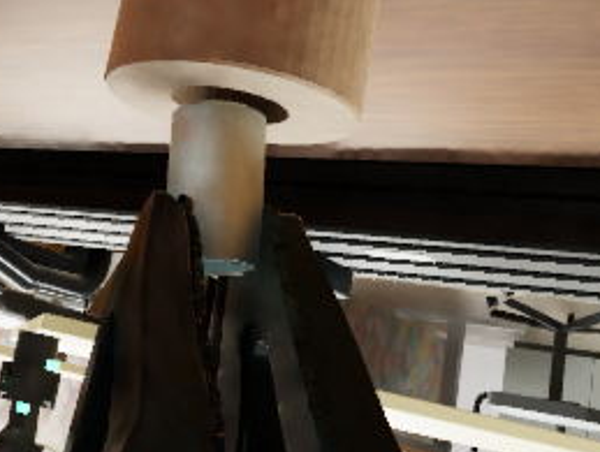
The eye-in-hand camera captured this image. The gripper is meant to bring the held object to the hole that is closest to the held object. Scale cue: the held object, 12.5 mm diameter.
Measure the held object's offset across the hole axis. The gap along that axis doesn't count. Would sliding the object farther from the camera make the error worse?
No

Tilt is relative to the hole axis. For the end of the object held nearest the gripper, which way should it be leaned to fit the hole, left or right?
left

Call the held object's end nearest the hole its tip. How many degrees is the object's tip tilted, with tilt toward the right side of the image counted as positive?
-7°

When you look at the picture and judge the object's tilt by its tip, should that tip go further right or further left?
The tip should go further right.

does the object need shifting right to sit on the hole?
yes
